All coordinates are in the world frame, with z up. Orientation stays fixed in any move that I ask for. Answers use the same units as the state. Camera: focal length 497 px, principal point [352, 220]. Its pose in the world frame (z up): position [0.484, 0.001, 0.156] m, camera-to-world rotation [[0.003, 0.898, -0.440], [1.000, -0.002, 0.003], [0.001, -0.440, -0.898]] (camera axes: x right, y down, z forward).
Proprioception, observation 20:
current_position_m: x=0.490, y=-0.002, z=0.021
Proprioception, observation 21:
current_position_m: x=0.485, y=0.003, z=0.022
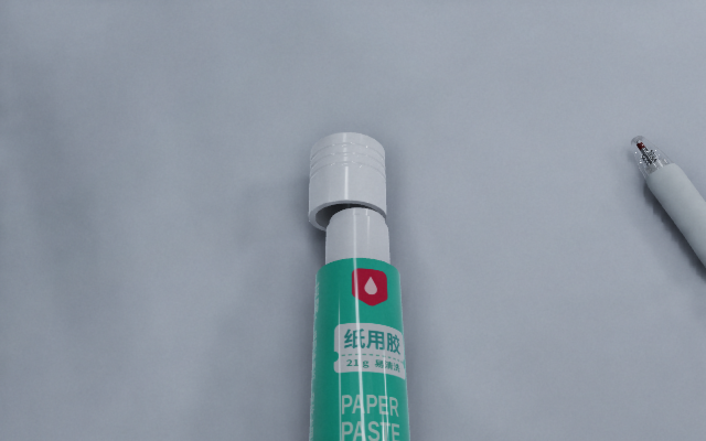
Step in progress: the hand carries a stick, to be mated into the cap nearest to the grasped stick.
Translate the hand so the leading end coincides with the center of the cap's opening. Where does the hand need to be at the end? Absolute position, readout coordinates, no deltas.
x=0.482, y=0.000, z=0.020
